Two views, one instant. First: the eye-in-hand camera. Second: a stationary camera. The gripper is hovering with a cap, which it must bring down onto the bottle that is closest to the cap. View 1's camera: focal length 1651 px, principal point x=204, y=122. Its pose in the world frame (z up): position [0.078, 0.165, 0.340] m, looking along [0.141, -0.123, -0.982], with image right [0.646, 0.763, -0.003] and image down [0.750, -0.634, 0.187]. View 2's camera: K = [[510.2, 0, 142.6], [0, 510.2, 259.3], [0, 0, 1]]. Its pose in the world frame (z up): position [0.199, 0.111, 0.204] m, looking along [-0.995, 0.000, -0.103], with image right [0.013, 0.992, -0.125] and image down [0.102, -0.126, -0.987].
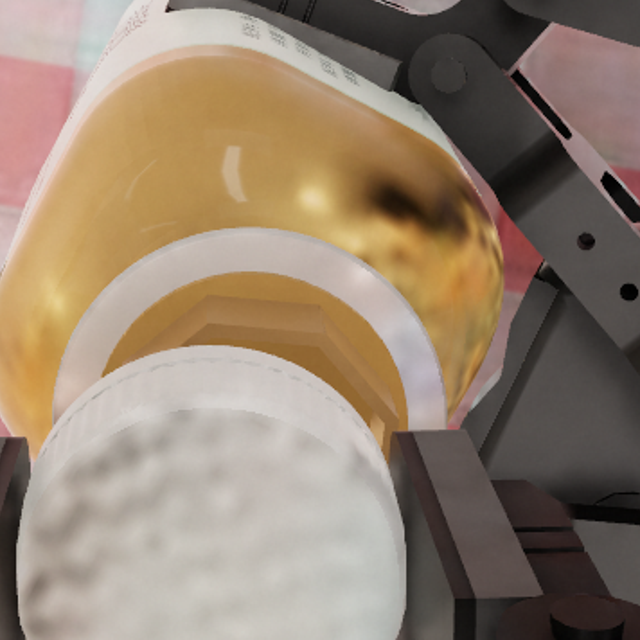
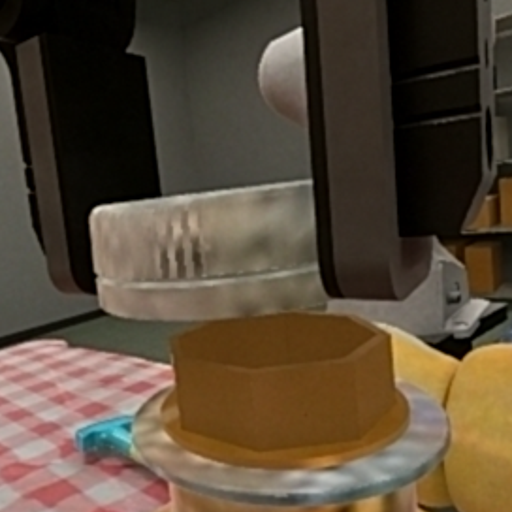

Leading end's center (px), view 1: x=210, y=521
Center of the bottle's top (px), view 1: x=252, y=462
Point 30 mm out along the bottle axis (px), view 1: x=261, y=604
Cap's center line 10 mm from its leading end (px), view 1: x=211, y=568
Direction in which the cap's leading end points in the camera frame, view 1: [0.00, -0.19, 0.98]
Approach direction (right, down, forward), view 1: [0.00, -0.19, 0.98]
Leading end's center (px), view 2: x=227, y=288
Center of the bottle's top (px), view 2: x=270, y=334
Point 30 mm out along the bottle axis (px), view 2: x=247, y=116
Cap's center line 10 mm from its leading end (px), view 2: x=219, y=216
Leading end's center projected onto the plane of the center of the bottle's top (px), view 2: x=233, y=338
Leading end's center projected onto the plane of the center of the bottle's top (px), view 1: x=210, y=490
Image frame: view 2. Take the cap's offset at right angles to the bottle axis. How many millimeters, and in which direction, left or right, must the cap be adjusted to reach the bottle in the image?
5.1 mm, right
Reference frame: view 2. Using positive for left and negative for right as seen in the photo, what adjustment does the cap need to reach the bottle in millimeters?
-5.1 mm
